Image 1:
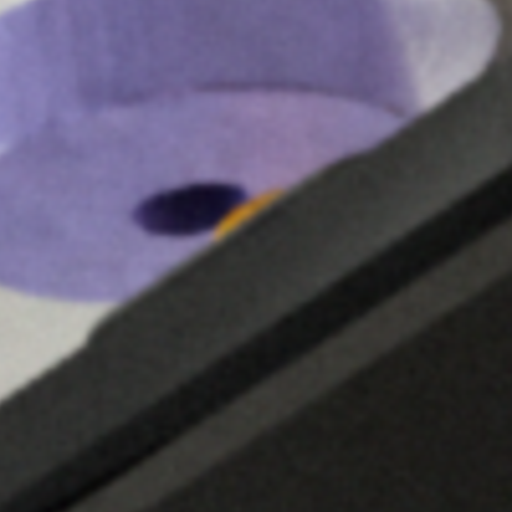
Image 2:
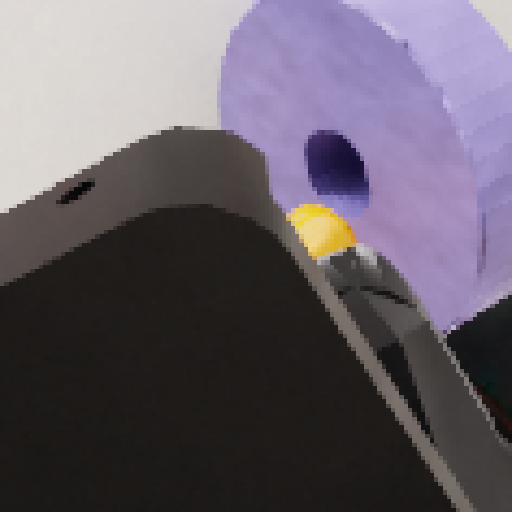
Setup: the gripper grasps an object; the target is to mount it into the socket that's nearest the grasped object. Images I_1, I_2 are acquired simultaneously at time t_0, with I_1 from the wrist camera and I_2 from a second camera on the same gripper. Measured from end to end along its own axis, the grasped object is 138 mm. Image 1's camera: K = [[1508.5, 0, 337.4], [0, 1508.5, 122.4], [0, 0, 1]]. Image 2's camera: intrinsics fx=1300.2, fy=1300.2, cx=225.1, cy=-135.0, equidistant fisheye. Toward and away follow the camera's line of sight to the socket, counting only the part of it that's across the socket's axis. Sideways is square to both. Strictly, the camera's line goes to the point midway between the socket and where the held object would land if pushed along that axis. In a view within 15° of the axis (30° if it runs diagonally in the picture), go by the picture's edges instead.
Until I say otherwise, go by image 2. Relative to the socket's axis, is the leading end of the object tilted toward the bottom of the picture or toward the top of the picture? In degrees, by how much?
13° up
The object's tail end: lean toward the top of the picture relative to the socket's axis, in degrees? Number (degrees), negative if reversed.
-13
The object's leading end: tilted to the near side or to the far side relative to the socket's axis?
near side
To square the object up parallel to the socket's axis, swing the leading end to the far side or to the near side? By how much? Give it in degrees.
10° to the far side
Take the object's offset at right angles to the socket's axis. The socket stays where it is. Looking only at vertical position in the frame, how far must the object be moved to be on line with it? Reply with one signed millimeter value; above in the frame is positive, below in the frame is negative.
+7 mm
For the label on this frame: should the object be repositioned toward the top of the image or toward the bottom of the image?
Top
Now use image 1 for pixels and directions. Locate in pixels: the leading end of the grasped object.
(257, 212)
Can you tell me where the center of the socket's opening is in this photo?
(193, 210)
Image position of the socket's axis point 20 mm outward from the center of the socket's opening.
(219, 384)
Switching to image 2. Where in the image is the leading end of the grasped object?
(338, 231)
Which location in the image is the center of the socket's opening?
(336, 173)
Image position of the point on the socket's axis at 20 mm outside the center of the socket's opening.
(226, 225)
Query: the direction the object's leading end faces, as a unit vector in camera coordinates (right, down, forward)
[0.73, -0.47, 0.50]
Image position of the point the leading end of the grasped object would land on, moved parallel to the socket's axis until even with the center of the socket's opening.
(353, 223)
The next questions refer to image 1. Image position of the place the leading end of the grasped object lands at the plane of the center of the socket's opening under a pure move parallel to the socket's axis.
(253, 187)
